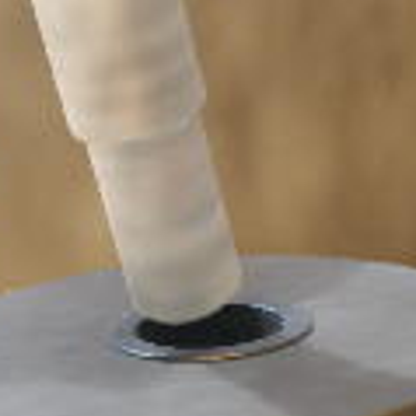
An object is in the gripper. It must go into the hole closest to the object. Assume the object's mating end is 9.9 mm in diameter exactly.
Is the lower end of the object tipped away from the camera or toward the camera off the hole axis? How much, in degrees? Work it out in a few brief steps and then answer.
If it were straight, the object would be seen about 75° from end-on
It's seen about 60° from end-on
Its back end leans 75 - 60 = 15° toward the camera, so its lower end points away from the camera
Answer: 15 degrees away
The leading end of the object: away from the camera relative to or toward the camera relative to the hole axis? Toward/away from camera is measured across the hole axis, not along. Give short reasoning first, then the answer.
Lower end at (190, 297), hole at (210, 325)
Gap along the axis ≈ 3.4 mm
Pushed straight in, it lands at (192, 334)
Its miss has a component of 8.3 px toward the camera
Scale that way ≈ 3.21 px/mm
Offset = 8.3 / 3.21 = 2.6 mm
Answer: toward
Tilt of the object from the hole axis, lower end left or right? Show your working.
Lower end at (190, 297)
20 mm back along its center line: (135, 100)
If it were straight, that would be at (179, 77)
The difference has a component of 43.5 px left
At about 11.45 px/mm, that's 43.5 / 11.45 = 3.8 mm
Its back end leans asin(3.8 / 20) = 11° that way, so its lower end points right
Answer: right
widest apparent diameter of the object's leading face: 110 px
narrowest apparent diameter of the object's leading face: 56 px
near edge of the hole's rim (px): (212, 347)
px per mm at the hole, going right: 10.9
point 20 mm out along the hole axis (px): (199, 109)
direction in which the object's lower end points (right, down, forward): [0.22, 0.92, 0.33]
